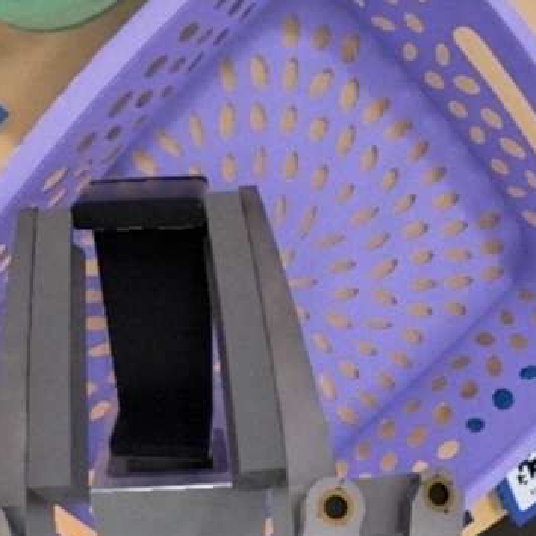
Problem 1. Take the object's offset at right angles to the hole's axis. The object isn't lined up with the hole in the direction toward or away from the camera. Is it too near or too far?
Too near

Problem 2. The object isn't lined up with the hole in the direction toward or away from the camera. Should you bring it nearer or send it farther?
Farther

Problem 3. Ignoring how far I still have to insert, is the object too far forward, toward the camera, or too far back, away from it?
It's too far forward.

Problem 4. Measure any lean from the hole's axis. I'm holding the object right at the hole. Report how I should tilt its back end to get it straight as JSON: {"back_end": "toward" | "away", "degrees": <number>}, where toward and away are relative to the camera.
{"back_end": "away", "degrees": 12}

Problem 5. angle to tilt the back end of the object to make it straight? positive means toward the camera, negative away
-12°

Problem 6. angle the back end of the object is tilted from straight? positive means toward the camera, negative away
+12°

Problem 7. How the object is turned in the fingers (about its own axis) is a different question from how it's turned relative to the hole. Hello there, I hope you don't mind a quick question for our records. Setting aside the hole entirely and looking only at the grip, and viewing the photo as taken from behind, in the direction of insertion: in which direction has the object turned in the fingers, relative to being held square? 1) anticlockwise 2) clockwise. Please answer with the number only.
2

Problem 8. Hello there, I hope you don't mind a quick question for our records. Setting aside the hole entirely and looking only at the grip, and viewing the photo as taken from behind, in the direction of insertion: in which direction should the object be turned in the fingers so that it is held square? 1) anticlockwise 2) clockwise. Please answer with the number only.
1

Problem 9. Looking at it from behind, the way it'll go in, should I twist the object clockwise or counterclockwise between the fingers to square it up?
counterclockwise

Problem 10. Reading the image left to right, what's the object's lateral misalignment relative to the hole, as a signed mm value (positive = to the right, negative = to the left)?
-0.7 mm

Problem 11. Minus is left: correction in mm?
0.7 mm

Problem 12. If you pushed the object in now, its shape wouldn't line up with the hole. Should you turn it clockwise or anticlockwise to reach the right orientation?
Turn it anticlockwise.

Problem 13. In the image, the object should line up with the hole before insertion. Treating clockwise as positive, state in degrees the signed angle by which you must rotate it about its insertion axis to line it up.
-7°
